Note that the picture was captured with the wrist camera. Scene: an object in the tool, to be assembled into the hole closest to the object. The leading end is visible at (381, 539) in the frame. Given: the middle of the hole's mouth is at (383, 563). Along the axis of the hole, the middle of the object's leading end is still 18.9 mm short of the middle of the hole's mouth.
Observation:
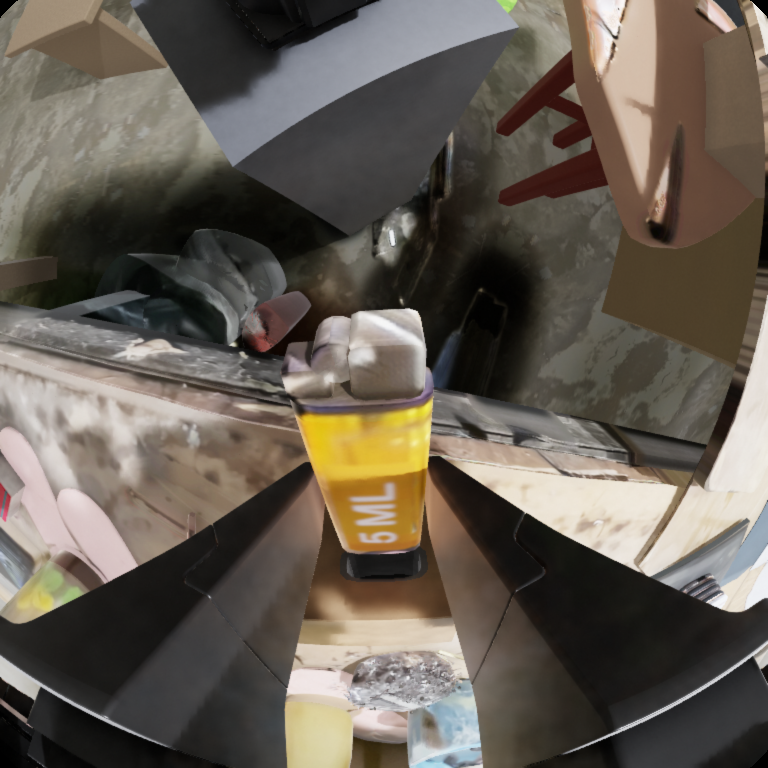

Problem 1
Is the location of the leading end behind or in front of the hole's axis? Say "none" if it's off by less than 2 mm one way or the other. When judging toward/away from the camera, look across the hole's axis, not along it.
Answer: none
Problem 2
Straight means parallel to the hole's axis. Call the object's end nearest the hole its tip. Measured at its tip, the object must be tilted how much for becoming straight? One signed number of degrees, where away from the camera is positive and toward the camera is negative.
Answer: -7°
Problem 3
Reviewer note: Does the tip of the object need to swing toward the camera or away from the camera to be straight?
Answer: The tip needs to swing 7° toward the camera.
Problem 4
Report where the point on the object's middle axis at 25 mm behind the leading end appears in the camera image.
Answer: (376, 505)
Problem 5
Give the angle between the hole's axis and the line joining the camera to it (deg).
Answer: 26
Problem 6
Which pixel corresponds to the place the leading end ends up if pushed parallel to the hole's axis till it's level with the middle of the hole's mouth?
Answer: (384, 563)
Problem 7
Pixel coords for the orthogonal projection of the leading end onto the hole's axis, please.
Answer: (380, 539)
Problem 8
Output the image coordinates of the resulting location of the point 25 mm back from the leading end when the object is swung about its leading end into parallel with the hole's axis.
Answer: (375, 495)
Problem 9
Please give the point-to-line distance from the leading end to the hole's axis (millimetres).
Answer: 0.2
